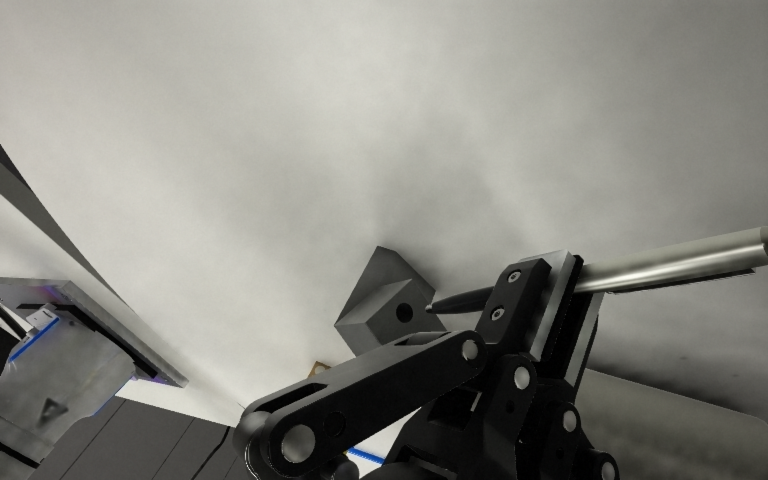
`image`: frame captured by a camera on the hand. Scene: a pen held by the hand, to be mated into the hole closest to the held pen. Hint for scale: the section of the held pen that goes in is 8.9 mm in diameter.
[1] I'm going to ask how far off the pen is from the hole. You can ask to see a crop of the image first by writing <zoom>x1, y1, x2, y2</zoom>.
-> <zoom>370, 260, 480, 370</zoom>
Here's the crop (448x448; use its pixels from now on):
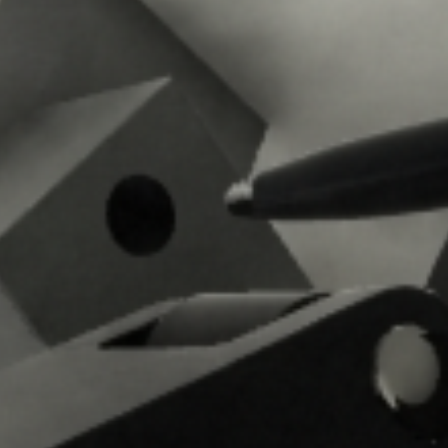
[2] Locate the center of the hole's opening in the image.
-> (141, 215)
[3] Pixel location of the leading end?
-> (235, 202)
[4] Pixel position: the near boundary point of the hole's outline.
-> (106, 219)
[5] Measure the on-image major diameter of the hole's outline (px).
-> 83 px
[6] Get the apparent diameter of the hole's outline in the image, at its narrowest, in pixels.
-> 68 px
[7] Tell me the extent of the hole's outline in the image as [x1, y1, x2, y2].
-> [106, 174, 175, 257]
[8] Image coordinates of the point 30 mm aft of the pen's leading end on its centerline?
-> (417, 168)
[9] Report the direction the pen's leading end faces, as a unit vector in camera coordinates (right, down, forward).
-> [-0.53, 0.25, 0.81]
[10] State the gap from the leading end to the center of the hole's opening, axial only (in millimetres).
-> 23 mm
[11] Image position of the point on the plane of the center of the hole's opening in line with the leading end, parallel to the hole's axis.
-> (129, 215)
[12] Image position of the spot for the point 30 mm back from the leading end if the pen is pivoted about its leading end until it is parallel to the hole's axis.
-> (410, 180)
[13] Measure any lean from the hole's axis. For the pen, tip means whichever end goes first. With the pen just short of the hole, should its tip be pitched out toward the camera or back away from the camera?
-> Back away from the camera
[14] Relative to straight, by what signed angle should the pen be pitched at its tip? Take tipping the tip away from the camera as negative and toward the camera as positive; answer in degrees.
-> -3°
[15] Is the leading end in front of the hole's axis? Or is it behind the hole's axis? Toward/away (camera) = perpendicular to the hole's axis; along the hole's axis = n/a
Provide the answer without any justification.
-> in front
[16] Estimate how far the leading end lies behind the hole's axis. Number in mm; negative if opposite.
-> -2
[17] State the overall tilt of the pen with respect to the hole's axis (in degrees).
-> 3°
